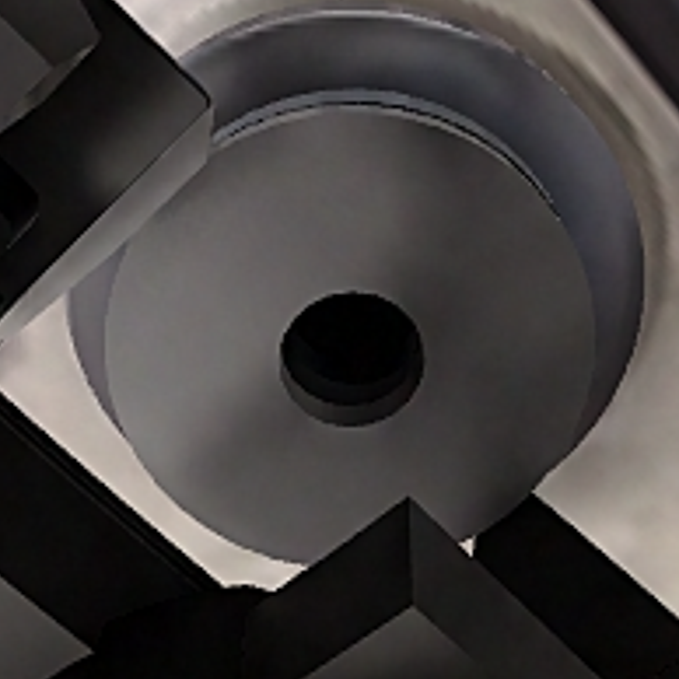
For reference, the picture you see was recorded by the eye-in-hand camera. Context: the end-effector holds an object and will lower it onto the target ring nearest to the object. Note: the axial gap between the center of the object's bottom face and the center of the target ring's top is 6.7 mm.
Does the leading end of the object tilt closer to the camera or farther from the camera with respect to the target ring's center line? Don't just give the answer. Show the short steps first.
Leading end at [350, 342]
10 mm back along its center line: [352, 367]
If it were straight, that would be at [349, 374]
The difference has a component of 6.3 px closer to the camera
At about 5.95 px/mm, that's 6.3 / 5.95 = 1.1 mm
Its tail end leans asin(1.1 / 10) = 6° that way, so its leading end points farther from the camera
=> farther

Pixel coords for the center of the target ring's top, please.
[353, 325]

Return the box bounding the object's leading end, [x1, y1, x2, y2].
[114, 105, 583, 543]

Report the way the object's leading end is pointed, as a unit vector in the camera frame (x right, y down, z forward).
[0.02, -0.40, 0.92]

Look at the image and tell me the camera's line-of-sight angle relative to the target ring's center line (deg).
27 degrees

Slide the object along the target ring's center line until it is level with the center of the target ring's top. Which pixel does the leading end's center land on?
[350, 323]
